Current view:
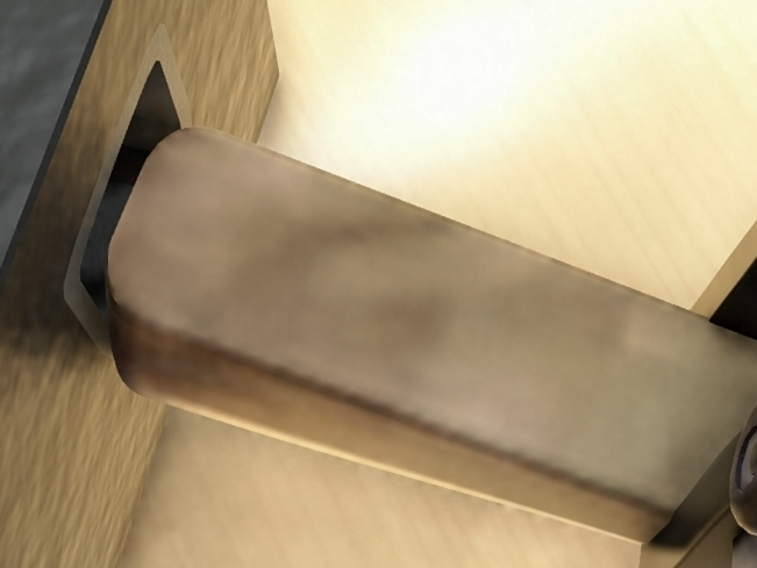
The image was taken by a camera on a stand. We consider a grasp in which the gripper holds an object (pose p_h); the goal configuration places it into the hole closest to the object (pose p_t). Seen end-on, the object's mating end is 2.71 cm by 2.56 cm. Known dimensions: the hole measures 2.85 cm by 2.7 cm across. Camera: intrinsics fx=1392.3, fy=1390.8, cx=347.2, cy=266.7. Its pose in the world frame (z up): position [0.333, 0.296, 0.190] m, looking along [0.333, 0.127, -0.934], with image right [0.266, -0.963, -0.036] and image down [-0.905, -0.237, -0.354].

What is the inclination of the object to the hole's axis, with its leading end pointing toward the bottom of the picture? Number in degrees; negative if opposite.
-2
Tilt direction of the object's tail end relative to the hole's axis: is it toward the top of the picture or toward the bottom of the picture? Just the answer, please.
down
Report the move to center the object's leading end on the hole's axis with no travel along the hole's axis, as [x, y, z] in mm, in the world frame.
[6.9, 0.0, -2.5]
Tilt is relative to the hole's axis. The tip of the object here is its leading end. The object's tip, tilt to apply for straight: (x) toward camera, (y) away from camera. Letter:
y
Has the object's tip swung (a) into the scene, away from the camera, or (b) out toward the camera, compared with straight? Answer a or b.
b
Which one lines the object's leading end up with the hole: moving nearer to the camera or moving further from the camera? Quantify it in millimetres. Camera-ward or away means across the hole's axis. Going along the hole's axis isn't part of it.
4.6 mm further
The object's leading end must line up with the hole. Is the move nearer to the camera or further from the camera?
further
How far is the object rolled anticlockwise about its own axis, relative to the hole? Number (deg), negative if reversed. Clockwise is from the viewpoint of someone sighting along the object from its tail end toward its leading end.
-10
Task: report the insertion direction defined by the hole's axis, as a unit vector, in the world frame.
[0.00, 1.00, 0.00]
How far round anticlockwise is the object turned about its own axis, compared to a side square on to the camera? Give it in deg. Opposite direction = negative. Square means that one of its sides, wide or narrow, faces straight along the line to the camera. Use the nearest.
-27
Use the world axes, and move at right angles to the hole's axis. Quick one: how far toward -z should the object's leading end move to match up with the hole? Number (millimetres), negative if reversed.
2.5
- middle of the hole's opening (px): (140, 209)
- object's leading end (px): (125, 257)
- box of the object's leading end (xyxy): [91, 144, 156, 363]
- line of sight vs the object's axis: 77°
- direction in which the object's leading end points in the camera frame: [-0.96, -0.27, 0.07]
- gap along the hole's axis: 1.1 mm
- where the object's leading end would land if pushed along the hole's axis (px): (117, 255)
